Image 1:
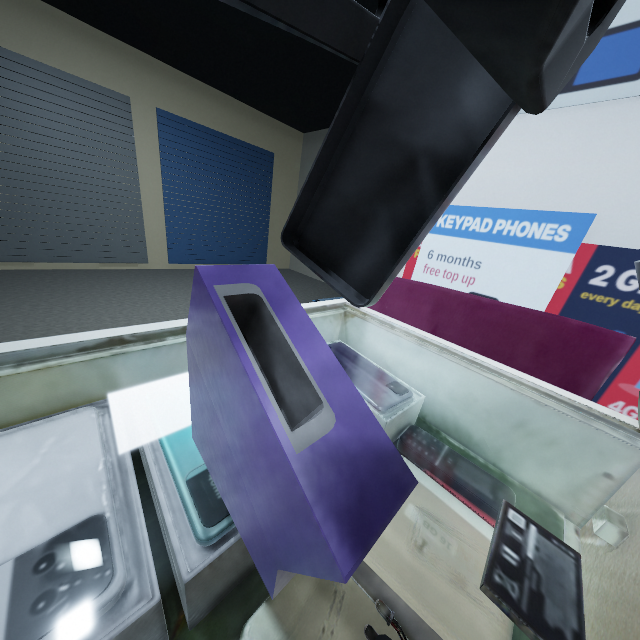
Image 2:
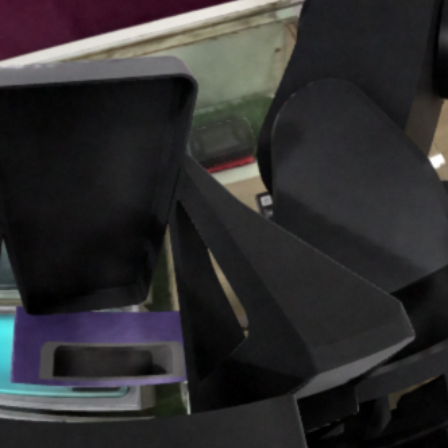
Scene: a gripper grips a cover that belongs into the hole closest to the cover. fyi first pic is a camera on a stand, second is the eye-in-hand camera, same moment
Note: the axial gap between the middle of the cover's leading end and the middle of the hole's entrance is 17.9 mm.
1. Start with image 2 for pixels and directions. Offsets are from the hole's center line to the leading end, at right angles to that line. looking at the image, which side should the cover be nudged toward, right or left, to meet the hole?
right
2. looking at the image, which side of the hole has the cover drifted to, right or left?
left
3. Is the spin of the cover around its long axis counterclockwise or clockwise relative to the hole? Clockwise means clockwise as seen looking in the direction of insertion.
counterclockwise
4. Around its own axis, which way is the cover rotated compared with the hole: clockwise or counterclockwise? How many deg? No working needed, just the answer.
6 deg counterclockwise
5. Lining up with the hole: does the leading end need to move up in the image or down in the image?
down
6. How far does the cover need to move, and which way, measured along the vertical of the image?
24.9 mm toward the bottom
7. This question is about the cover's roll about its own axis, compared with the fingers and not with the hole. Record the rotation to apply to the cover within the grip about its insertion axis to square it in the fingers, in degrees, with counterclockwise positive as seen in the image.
-6°
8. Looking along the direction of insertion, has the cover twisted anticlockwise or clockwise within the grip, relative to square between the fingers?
anticlockwise
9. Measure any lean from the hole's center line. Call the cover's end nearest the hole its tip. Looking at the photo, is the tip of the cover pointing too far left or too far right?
It's pointing too far right.
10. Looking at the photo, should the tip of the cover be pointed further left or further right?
It should be pointed further left.
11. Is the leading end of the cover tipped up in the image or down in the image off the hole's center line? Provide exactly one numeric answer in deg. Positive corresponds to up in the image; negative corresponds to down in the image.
-13
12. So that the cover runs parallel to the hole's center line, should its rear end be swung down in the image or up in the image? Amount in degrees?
13 deg down
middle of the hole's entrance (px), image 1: [272, 349]
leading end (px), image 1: [321, 274]
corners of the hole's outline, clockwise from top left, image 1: [222, 296], [258, 292], [327, 410], [291, 432]
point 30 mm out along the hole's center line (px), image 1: [307, 288]
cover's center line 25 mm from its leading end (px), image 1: [357, 213]
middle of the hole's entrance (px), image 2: [115, 361]
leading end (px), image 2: [85, 301]
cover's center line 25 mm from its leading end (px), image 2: [85, 274]
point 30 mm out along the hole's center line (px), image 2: [134, 357]
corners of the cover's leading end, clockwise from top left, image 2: [29, 296], [137, 285], [141, 304], [30, 316]
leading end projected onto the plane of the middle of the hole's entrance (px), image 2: [77, 309]
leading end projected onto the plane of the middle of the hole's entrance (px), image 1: [303, 304]
